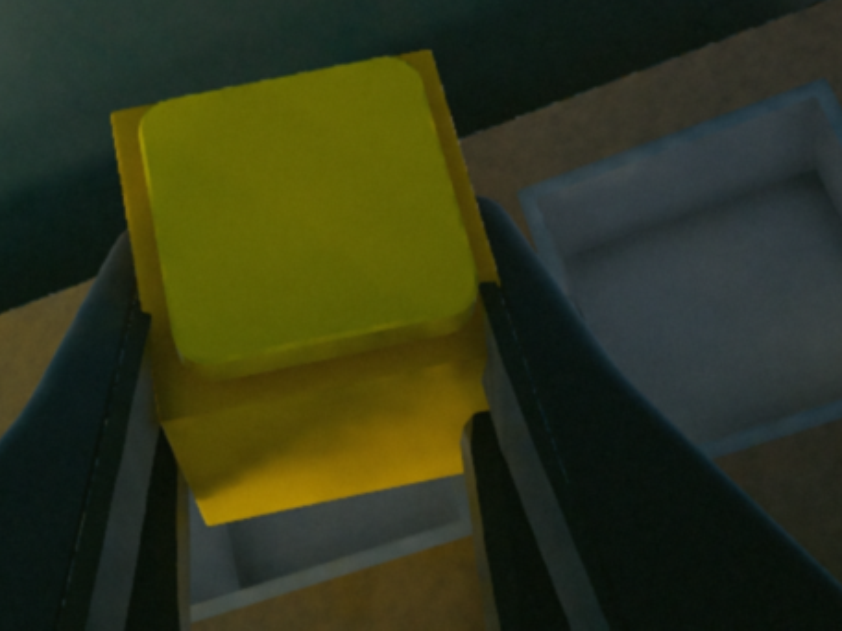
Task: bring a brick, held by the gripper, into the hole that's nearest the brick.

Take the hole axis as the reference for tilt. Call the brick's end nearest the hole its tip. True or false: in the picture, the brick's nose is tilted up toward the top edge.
False

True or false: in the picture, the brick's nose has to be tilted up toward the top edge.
True

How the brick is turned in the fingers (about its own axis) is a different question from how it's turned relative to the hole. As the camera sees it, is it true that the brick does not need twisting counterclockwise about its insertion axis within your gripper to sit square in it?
Yes

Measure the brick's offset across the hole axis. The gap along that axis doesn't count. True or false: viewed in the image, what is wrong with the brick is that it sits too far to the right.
True

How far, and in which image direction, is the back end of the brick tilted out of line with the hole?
17° to the right

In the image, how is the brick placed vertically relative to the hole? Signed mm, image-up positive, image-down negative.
+1.2 mm

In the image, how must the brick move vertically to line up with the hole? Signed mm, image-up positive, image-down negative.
-1.2 mm

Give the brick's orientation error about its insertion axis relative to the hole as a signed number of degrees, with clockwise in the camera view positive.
2°
